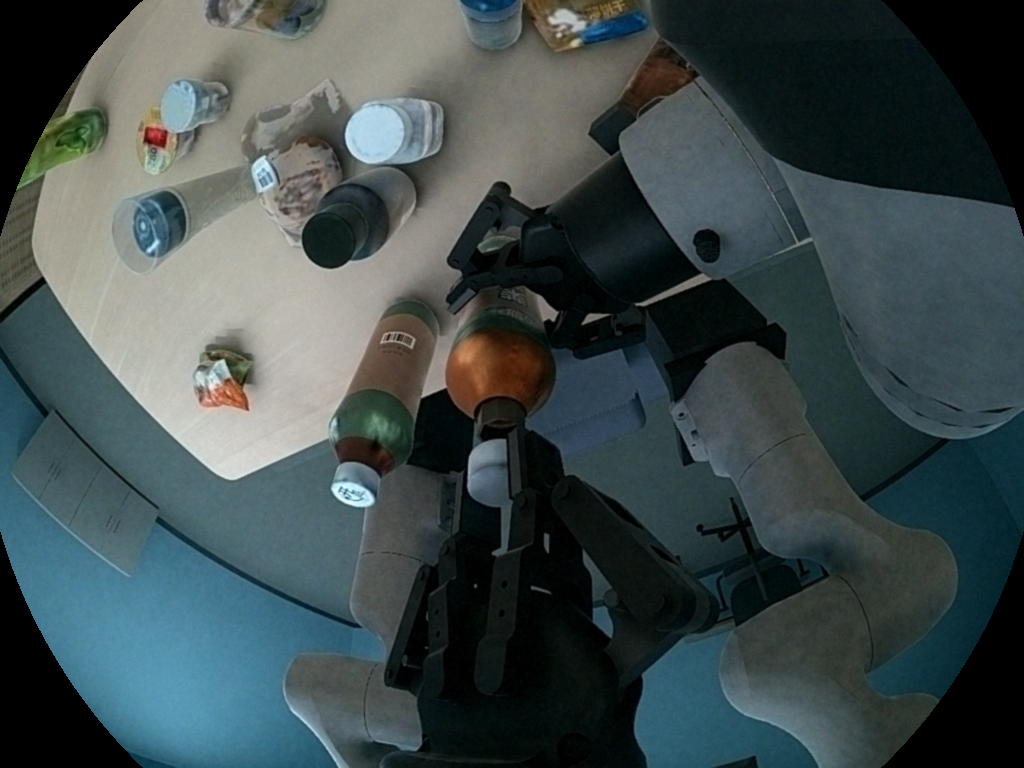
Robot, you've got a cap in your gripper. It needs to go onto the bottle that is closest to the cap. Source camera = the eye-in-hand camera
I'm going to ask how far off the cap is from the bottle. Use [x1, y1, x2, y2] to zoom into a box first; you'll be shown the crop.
[450, 400, 560, 510]
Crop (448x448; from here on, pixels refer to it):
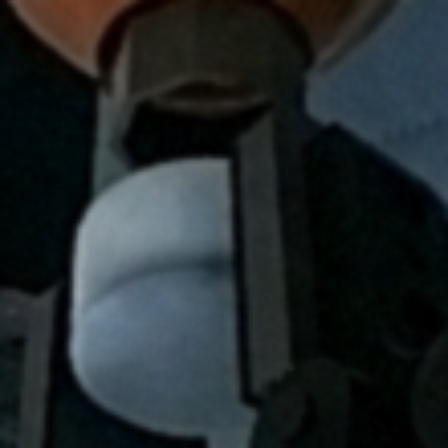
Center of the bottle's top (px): (207, 141)
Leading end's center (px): (206, 245)
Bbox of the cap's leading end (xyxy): [76, 153, 335, 326]
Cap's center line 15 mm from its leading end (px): (209, 348)
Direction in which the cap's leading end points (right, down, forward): [-0.05, -0.59, 0.81]
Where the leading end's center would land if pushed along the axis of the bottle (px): (206, 140)

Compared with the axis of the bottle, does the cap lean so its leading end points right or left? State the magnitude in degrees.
Left, 1.4°

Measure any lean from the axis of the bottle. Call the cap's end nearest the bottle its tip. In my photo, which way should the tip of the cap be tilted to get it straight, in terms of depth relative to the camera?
Toward the camera

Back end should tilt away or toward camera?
away
